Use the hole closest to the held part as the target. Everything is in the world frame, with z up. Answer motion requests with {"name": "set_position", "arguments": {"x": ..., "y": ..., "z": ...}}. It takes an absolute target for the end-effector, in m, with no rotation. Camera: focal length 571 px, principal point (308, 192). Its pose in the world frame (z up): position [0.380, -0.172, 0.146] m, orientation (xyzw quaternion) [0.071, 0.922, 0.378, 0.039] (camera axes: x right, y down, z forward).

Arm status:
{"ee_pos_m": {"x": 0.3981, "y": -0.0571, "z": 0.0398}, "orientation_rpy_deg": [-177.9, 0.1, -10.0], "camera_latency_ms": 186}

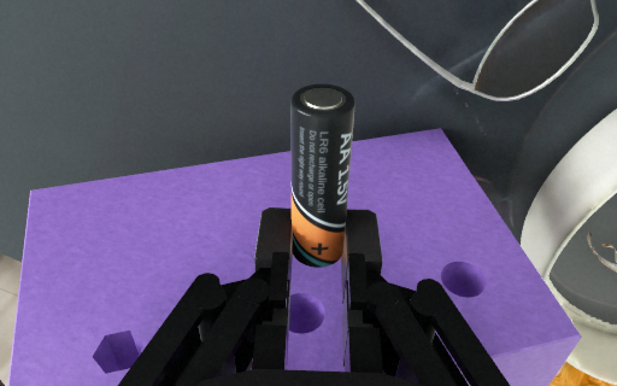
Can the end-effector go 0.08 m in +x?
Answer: {"name": "set_position", "arguments": {"x": 0.4781, "y": -0.0571, "z": 0.0398}}
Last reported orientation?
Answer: [-177.9, 0.1, -10.0]
